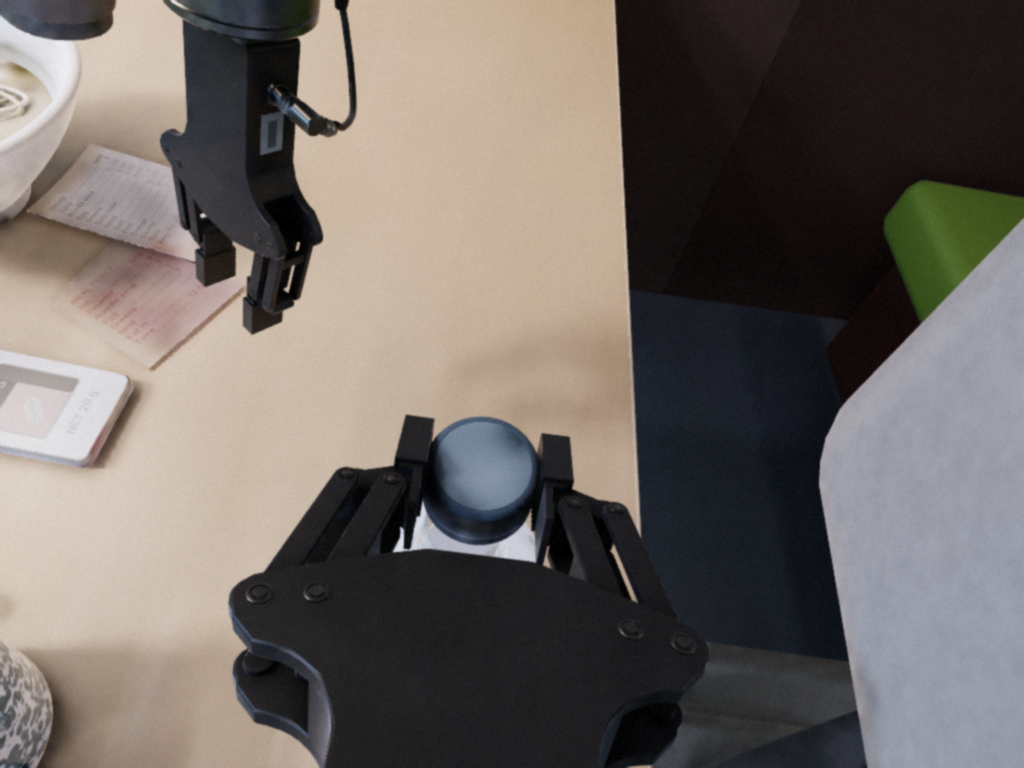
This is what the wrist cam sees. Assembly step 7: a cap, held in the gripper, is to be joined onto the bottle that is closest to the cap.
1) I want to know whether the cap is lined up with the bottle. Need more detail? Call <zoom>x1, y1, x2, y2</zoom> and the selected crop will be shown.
<zoom>350, 360, 580, 590</zoom>
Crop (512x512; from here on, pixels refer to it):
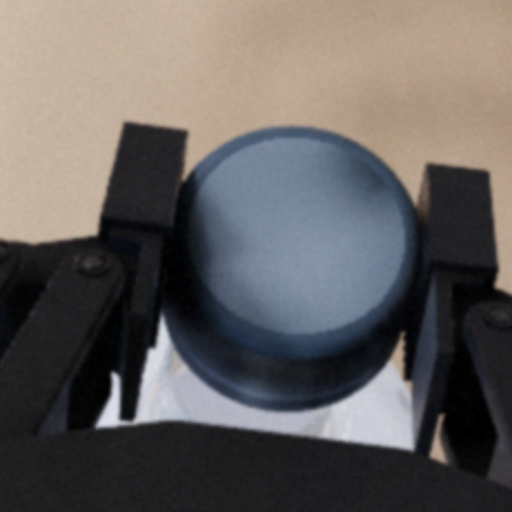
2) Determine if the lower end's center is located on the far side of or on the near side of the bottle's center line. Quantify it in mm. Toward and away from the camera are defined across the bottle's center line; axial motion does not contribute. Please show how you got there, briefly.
Lower end at (284, 295), bottle at (250, 367)
Gap along the axis ≈ 30.7 mm
Pushed straight on, it lands at (259, 392)
Its miss has a component of 22.0 px to the near side
Scale that way ≈ 6.65 px/mm
Offset = 22.0 / 6.65 = 3.3 mm
Answer: 3.3 mm to the near side
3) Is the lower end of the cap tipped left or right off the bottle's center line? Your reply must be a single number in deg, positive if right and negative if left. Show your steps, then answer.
Lower end at (284, 295)
10 mm back along its center line: (291, 261)
If it were straight, that would be at (294, 259)
The difference has a component of 2.0 px left
At about 8.35 px/mm, that's 2.0 / 8.35 = 0.2 mm
Its top leans asin(0.2 / 10) = 1° that way, so its lower end points right
Answer: 1
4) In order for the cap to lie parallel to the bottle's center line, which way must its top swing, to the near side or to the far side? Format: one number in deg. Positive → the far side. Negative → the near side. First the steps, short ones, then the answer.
If it were straight, the cap would be seen about 27° from end-on
It's seen about 25° from end-on
Its top leans 27 - 25 = 2° to the near side, so its lower end points to the far side
Answer: 2
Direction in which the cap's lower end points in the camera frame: [-0.12, 0.54, 0.83]
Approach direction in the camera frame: [-0.15, 0.56, 0.81]
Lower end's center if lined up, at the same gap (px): (274, 269)
